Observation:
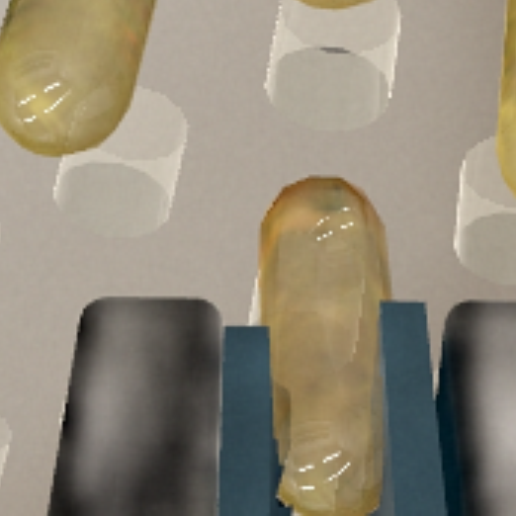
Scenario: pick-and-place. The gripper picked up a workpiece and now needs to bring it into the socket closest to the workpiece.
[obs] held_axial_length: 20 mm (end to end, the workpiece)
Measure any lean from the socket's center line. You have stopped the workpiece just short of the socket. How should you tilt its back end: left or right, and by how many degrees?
Left, 8.0°

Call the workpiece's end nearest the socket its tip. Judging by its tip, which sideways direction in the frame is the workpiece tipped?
Left

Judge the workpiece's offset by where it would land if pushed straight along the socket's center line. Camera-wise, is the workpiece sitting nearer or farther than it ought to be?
farther

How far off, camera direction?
2.0 mm too far from the camera.

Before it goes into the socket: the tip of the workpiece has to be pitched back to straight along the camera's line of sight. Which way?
Toward the lens

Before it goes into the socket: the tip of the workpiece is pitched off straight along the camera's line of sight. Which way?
Away from the lens
